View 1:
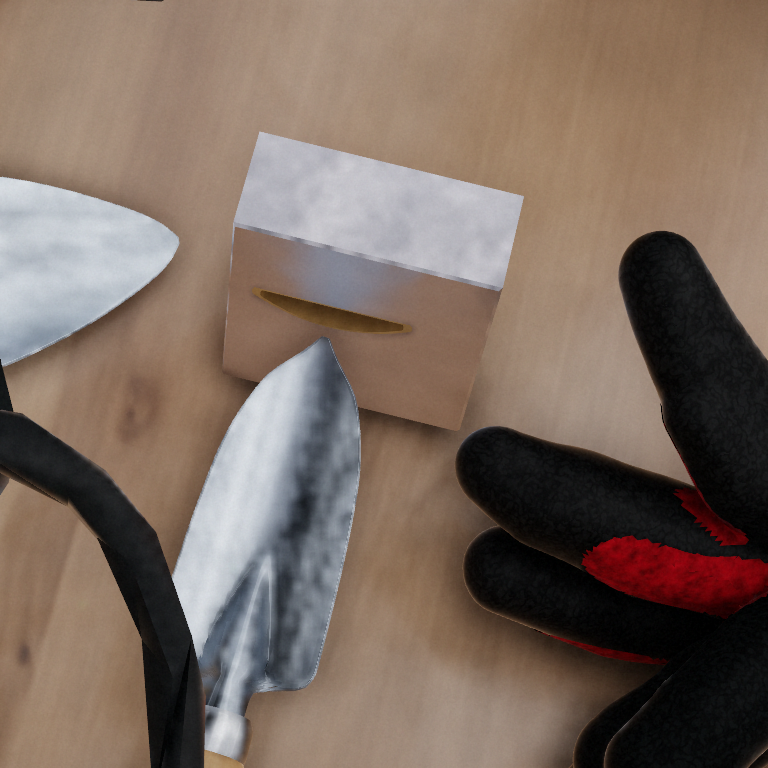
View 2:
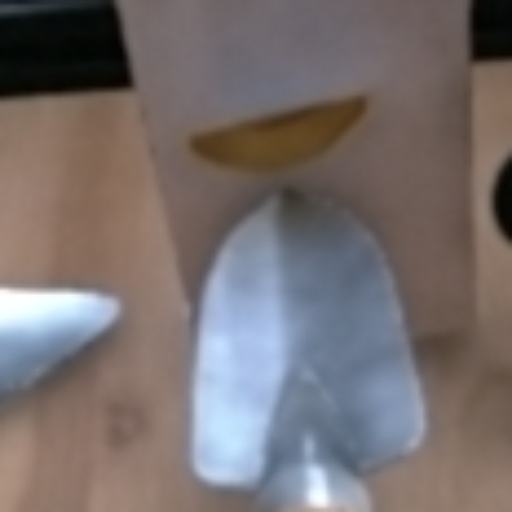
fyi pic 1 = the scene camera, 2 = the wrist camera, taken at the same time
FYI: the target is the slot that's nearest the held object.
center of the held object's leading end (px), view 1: [325, 337]
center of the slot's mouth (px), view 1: [330, 317]
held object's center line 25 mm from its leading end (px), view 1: [291, 455]
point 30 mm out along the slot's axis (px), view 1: [294, 455]
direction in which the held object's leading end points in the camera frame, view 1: [0.26, -0.92, 0.31]
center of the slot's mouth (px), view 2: [279, 143]
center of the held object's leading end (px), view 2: [284, 187]
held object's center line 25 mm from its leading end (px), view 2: [292, 281]
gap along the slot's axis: 1.4 mm
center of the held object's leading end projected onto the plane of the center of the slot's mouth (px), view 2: [284, 184]
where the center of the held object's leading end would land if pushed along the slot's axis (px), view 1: [327, 331]

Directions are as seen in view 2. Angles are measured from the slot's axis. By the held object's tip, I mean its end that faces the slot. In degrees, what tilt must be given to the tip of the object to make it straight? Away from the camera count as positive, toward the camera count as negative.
+7°

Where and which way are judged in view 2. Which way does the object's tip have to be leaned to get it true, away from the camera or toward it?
Away

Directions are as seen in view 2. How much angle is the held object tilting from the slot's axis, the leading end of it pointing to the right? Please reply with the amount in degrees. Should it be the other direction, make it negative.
1

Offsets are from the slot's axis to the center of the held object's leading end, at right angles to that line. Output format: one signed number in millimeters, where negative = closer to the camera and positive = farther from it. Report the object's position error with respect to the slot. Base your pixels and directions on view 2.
6.4

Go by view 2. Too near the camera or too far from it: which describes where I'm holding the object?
Too far from it.
